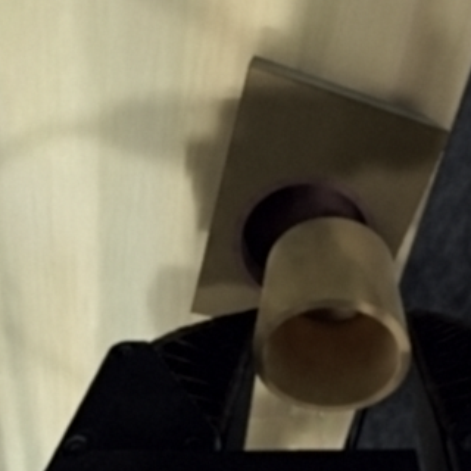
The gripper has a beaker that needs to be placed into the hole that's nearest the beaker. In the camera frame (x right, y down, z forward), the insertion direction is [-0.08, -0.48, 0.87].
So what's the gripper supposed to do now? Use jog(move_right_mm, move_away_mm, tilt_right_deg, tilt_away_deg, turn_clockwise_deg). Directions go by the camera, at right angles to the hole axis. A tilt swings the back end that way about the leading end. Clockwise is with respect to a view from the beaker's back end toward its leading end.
jog(-8.9, -12.5, 6, -6, 0)
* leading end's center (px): [330, 272]
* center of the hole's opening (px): [306, 246]
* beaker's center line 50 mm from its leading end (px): [331, 348]
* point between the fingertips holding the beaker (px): [330, 304]
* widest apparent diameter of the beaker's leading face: 126 px
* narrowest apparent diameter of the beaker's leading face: 104 px
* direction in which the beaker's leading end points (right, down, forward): [0.00, -0.59, 0.81]
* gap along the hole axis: 5 mm
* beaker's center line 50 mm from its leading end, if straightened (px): [342, 335]
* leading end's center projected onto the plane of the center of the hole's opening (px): [329, 267]
